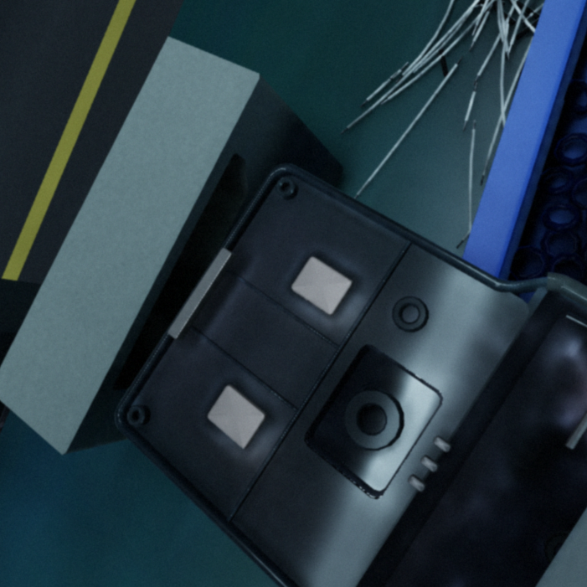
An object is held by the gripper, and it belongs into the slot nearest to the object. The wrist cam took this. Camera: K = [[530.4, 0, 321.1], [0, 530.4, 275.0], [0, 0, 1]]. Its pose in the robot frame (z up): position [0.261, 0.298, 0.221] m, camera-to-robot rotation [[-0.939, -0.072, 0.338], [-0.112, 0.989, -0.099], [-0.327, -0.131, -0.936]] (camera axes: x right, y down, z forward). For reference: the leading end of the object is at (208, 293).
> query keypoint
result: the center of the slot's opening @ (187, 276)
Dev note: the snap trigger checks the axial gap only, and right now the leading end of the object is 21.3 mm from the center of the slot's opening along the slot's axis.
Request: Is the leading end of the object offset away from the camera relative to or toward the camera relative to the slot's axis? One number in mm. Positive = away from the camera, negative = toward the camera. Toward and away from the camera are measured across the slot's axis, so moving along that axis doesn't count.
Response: -19.8
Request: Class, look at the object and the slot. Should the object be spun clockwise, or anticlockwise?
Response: anticlockwise
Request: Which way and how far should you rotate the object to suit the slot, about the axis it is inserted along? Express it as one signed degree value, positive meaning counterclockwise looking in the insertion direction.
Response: +4°
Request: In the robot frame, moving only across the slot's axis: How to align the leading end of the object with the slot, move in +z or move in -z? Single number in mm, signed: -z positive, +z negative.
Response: 19.6
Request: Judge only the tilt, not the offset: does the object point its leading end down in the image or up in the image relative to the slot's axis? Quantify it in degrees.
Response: 4° up
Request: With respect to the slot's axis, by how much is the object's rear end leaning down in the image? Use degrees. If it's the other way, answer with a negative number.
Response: 4
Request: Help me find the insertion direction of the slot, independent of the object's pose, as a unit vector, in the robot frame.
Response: [0.92, -0.39, 0.00]
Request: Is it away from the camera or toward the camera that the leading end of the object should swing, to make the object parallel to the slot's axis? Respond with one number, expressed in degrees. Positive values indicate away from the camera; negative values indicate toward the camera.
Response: -2
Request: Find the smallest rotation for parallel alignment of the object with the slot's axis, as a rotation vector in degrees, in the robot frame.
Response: [-1, -2, 4]
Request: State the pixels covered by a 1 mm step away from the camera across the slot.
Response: 1.7
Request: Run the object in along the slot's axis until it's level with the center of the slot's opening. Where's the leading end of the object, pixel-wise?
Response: (154, 259)
